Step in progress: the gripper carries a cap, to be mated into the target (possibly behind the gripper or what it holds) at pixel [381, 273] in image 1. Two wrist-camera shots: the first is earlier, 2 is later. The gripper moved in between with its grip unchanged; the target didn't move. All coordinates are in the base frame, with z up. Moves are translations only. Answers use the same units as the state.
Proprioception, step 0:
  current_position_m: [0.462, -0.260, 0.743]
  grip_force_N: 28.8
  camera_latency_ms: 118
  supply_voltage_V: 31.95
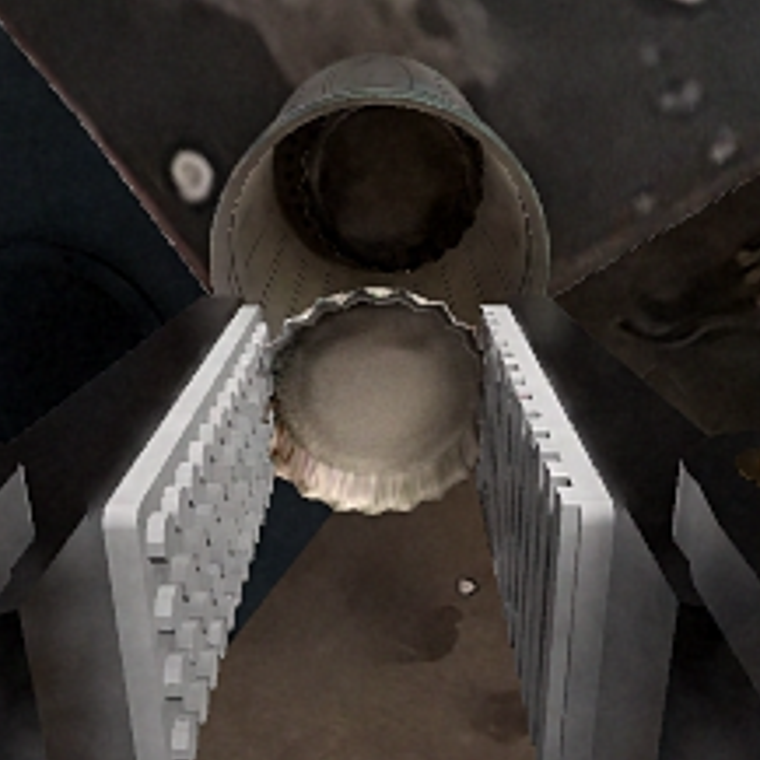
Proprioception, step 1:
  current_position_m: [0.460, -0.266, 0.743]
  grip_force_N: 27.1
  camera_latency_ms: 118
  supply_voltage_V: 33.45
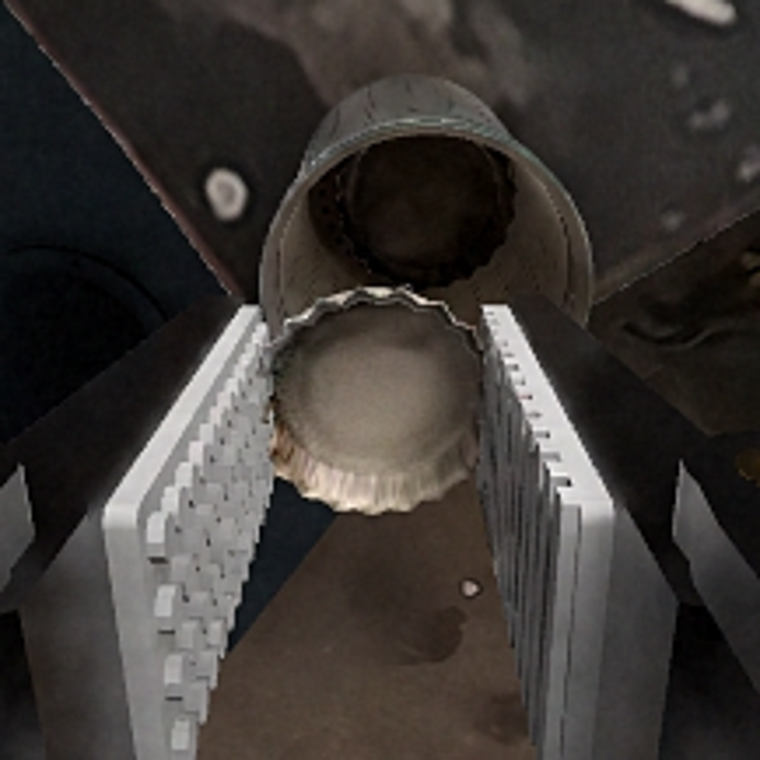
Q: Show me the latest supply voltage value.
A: 33.45 V
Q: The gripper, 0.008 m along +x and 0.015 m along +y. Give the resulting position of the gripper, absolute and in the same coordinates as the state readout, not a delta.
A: [0.468, -0.251, 0.743]
